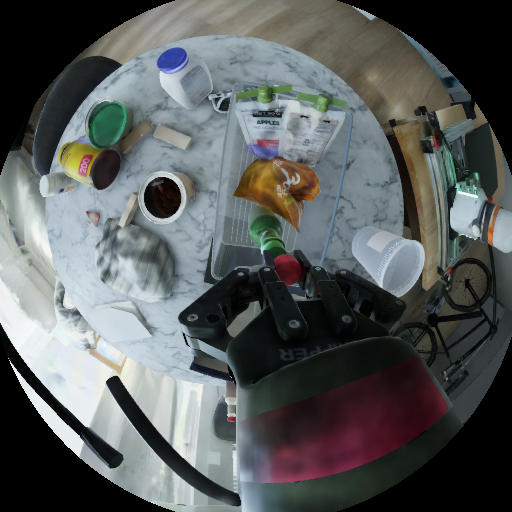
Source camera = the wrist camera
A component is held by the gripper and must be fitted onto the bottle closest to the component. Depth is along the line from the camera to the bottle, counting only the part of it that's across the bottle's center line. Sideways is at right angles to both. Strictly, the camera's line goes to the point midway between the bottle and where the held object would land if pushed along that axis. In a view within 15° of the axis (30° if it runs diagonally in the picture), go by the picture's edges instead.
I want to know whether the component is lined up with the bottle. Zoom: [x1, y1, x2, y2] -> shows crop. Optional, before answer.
[230, 220, 330, 320]
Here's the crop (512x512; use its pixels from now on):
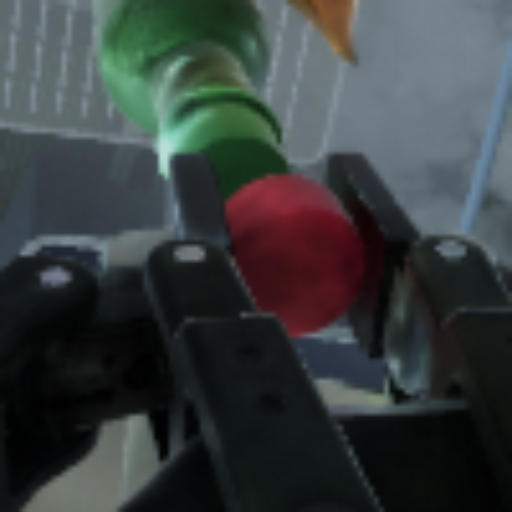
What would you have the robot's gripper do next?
Move the component 3.7 mm to the left and 2.2 mm nearer to the camera. Then slide it straight on.
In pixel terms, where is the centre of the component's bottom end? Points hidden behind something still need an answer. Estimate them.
[278, 238]
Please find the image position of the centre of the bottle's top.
[236, 188]
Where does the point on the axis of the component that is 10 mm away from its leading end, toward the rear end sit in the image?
[291, 267]
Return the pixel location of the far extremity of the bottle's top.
[255, 234]
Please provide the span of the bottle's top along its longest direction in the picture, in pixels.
113 px
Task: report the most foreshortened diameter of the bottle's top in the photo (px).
101 px
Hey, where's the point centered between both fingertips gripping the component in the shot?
[262, 199]
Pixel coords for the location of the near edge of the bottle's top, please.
[216, 139]
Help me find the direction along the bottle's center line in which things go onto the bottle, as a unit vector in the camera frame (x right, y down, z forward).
[-0.06, -0.41, 0.91]
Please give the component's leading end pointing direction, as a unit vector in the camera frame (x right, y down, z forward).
[-0.07, -0.41, 0.91]
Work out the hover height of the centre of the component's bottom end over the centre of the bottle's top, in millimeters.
19.3 mm
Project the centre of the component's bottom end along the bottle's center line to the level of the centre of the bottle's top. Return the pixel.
[258, 190]
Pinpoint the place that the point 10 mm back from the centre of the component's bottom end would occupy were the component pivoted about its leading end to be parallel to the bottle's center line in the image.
[291, 266]
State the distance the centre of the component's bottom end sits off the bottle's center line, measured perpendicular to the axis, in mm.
4.3 mm
